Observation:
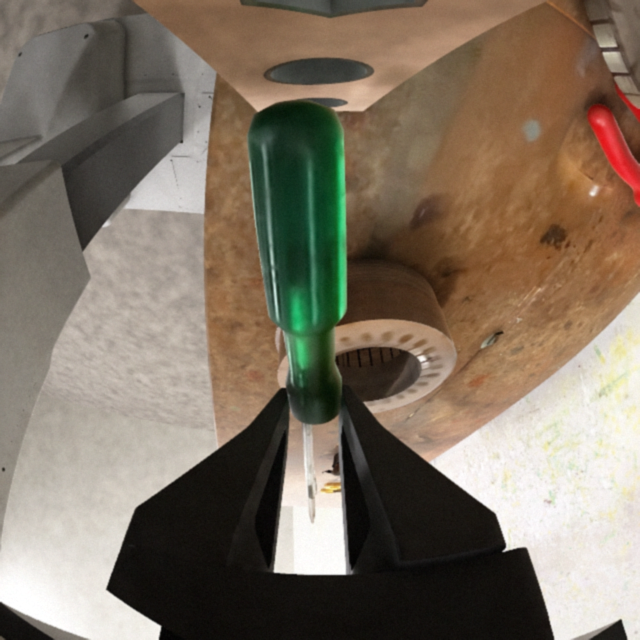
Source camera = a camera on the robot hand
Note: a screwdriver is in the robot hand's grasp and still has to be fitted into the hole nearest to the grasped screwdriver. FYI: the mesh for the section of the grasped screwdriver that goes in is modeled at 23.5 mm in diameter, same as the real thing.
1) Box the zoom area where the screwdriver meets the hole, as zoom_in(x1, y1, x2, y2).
zoom_in(70, 0, 460, 390)
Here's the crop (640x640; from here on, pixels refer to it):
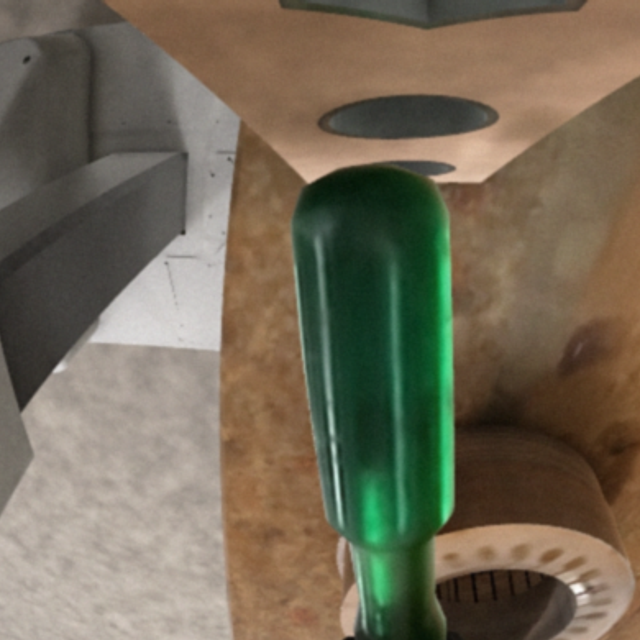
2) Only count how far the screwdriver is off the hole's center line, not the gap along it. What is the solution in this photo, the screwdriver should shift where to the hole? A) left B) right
B
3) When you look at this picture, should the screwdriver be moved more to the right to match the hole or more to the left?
right
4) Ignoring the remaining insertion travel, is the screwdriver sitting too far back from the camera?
No.
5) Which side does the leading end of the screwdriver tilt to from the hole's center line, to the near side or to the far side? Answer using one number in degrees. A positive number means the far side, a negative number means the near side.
-1
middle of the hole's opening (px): [408, 120]
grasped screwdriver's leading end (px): [366, 166]
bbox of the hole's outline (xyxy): [329, 98, 487, 137]
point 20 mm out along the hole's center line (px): [413, 236]
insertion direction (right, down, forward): [-0.04, -0.87, -0.48]
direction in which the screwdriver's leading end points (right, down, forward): [-0.04, -0.87, -0.50]
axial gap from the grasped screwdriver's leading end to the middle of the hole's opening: 8.8 mm
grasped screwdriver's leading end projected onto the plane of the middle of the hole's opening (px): [363, 113]
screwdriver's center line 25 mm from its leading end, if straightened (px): [375, 324]
